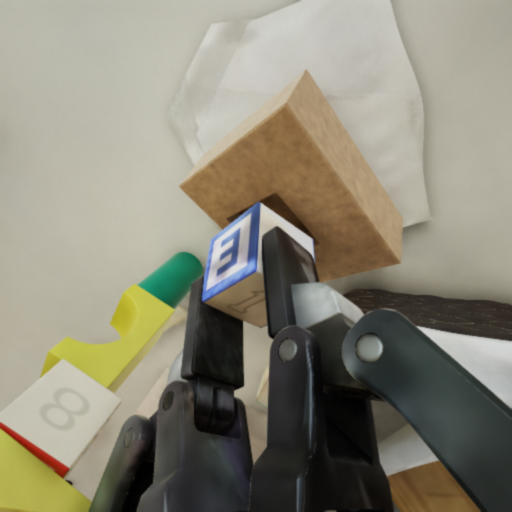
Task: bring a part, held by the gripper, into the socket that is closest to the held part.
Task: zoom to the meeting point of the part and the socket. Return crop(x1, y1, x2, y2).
crop(130, 70, 390, 330)
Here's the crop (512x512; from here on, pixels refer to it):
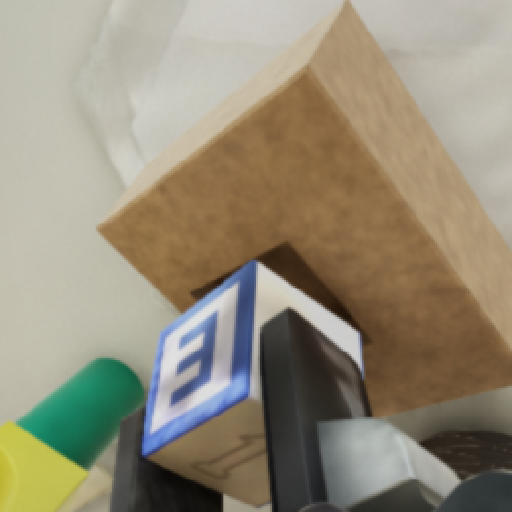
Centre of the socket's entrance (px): (278, 317)
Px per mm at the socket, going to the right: 4.4
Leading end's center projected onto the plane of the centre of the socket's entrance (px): (276, 292)
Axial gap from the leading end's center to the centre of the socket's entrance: 12.6 mm
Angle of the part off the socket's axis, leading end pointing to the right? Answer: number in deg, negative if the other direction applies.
-16
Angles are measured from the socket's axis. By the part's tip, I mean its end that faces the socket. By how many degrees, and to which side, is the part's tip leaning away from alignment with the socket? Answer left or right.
16 degrees, left
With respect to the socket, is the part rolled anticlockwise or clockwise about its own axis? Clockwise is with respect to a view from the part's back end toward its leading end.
Anticlockwise
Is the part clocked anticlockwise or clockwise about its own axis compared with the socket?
Anticlockwise
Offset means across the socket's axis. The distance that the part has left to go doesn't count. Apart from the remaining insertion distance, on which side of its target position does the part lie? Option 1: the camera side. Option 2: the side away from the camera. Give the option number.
1
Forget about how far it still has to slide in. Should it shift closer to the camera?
No
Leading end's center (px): (258, 332)
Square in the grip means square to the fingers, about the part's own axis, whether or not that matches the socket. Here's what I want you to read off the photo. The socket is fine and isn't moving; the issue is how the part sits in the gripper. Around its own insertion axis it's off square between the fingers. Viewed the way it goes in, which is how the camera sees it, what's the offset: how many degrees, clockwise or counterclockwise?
6 degrees counterclockwise
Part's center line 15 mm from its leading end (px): (255, 391)
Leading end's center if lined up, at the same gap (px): (262, 356)
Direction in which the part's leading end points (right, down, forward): [0.05, -0.80, 0.60]
